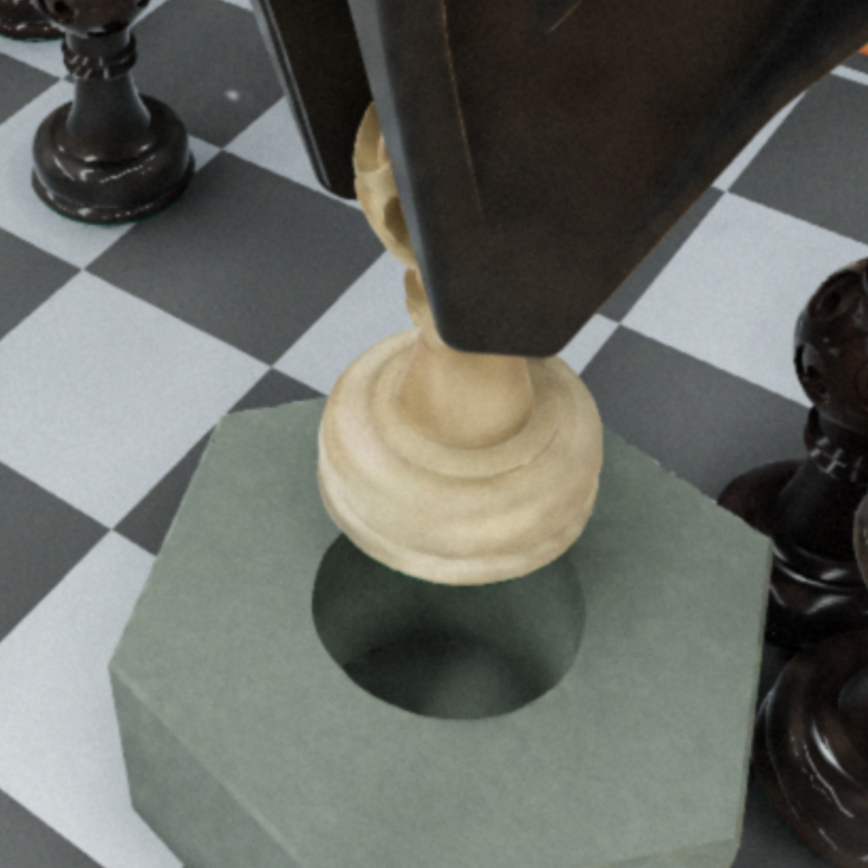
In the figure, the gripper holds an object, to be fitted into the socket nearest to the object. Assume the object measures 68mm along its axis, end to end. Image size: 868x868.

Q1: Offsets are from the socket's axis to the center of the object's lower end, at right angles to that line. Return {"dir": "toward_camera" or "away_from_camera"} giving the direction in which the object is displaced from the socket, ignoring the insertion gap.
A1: {"dir": "away_from_camera"}

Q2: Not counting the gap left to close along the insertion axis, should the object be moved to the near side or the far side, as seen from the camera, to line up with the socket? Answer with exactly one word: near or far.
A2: near
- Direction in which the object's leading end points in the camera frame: [0.06, 0.68, 0.73]

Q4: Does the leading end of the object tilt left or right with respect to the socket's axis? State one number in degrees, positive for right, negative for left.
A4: 0
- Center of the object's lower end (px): [454, 477]

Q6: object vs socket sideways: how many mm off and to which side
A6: 1 mm, left

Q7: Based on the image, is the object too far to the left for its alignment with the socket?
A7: Yes
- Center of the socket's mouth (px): [447, 599]
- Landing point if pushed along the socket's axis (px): [444, 568]
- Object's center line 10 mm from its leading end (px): [461, 415]
